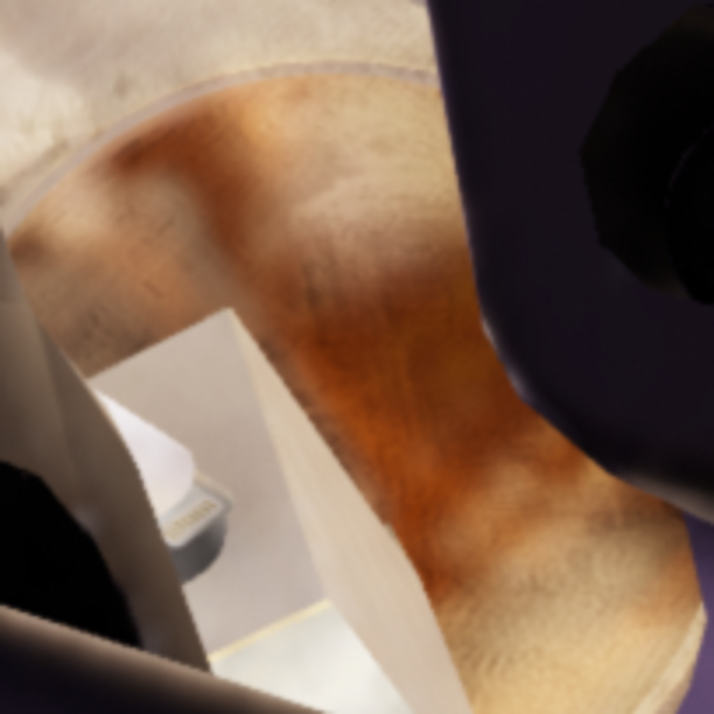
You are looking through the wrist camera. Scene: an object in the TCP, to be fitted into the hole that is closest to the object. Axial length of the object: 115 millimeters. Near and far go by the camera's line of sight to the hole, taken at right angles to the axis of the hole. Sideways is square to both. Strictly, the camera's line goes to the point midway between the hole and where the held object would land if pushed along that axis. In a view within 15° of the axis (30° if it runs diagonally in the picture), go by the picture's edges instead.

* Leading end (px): (206, 523)
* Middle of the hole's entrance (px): (152, 547)
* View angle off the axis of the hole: 46.3°
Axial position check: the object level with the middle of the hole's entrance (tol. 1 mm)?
Yes
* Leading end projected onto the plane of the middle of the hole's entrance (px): (209, 528)
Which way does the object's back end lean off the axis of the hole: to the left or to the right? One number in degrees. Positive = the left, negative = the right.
+15.2
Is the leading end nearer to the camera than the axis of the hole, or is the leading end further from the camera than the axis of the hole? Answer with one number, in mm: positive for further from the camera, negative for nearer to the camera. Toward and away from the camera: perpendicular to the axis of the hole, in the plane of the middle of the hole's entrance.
-2.3
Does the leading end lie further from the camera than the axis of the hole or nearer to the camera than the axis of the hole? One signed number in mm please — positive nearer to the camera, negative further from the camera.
+2.3
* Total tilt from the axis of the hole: 15.5°
